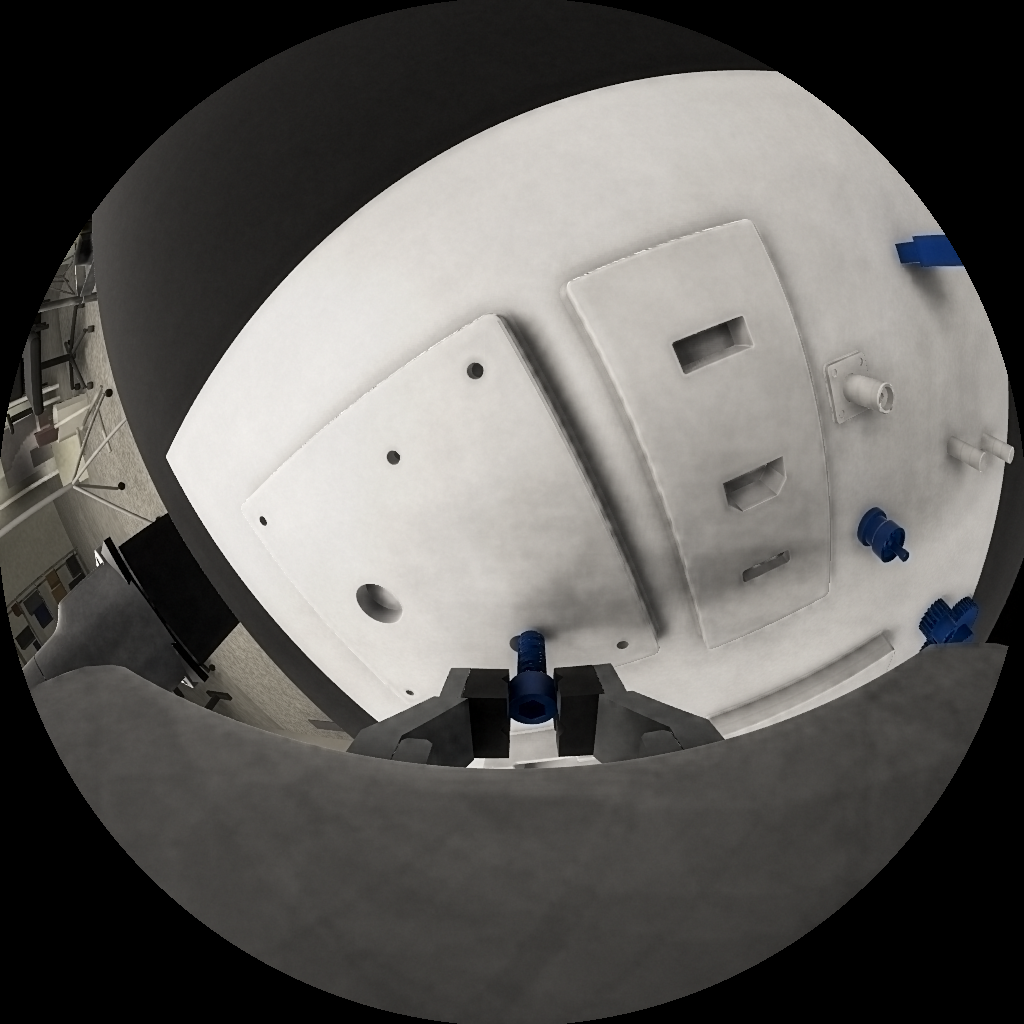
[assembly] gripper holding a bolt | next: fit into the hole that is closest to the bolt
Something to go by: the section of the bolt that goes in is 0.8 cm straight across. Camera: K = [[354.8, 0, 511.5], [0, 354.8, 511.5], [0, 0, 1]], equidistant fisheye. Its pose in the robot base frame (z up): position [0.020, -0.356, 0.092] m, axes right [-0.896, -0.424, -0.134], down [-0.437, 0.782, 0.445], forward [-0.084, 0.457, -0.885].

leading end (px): (531, 639)
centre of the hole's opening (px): (523, 644)
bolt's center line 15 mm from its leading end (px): (531, 673)
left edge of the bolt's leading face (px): (518, 638)
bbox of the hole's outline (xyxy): [509, 635, 537, 653]
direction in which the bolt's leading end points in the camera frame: [0.03, -0.32, 0.95]
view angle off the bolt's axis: 39 degrees
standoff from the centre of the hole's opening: 2.6 mm
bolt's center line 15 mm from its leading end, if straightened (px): (526, 678)
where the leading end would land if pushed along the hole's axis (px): (532, 633)
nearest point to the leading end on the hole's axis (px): (522, 650)

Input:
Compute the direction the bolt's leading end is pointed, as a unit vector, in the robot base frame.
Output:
[0.03, 0.17, -0.98]

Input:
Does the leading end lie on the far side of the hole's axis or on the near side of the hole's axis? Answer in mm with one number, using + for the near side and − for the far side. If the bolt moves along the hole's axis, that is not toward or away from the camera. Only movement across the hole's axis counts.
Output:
5.8

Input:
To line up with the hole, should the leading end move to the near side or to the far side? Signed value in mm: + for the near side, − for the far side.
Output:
-5.8

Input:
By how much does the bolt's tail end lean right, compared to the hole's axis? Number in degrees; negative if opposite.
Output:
5

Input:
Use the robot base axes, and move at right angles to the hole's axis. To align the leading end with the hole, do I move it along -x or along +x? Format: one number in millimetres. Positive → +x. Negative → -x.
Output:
-0.1

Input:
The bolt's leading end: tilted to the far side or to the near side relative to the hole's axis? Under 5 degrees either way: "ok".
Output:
far side

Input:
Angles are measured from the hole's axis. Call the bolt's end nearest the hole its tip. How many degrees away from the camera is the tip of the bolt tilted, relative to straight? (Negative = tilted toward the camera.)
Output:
9°

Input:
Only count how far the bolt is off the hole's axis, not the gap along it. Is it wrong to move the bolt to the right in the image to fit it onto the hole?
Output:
Yes

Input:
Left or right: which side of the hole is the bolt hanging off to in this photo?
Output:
right

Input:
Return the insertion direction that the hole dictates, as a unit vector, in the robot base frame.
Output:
[0.00, 0.00, -1.00]

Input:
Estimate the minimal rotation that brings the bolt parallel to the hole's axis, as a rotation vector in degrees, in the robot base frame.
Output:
[-10, 2, 0]
